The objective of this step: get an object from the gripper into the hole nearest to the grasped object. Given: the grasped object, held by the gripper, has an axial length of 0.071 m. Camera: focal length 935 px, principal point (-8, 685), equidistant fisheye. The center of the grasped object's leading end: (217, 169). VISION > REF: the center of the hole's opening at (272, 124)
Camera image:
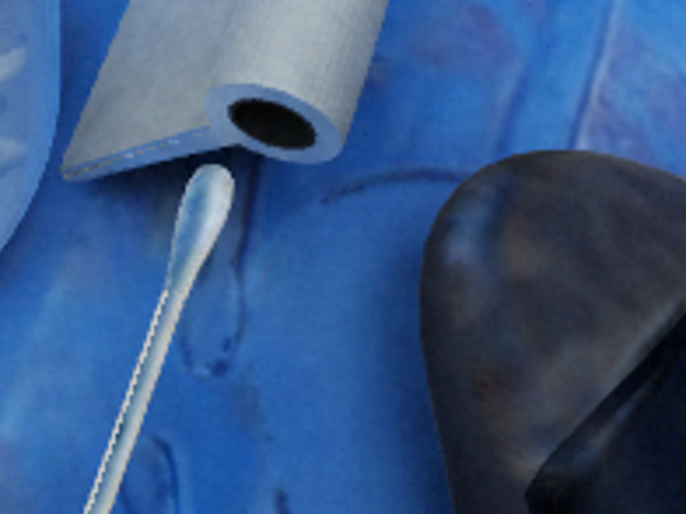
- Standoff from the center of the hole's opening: 2.6 mm
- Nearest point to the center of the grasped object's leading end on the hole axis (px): (264, 147)
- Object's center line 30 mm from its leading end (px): (122, 440)
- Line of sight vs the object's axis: 55 degrees
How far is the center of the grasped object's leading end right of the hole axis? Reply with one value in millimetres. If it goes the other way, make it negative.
-3.3
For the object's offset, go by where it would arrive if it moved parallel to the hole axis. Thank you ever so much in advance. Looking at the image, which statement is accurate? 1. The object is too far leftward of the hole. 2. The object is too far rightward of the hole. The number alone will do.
1
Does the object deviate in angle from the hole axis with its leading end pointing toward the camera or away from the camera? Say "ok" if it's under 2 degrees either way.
Away
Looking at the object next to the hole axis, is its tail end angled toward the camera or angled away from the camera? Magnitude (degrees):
Toward, 9 degrees
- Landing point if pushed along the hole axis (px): (225, 148)
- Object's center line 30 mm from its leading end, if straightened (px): (113, 449)
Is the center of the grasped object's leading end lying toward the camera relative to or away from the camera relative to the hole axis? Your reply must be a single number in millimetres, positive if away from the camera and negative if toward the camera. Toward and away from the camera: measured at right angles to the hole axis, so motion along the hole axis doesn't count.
8.1
